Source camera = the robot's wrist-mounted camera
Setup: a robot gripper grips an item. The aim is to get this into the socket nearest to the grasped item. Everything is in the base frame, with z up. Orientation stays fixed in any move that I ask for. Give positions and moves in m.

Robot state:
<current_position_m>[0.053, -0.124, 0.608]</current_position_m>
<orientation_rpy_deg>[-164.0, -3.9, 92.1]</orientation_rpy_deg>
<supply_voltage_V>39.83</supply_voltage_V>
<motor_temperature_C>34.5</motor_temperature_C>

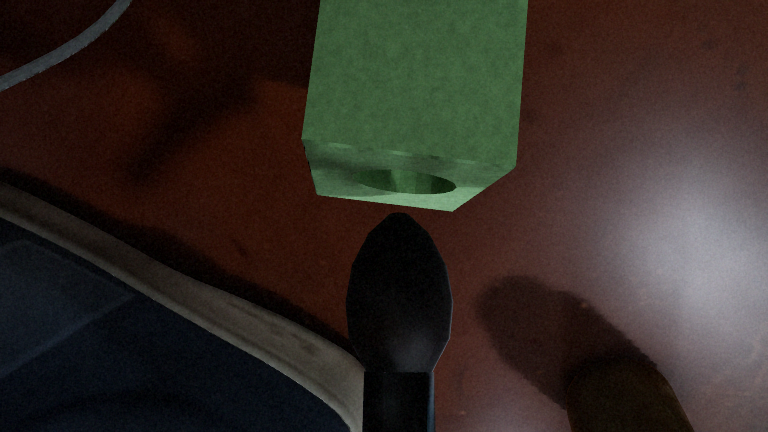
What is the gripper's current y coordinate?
-0.124

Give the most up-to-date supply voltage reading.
39.83 V
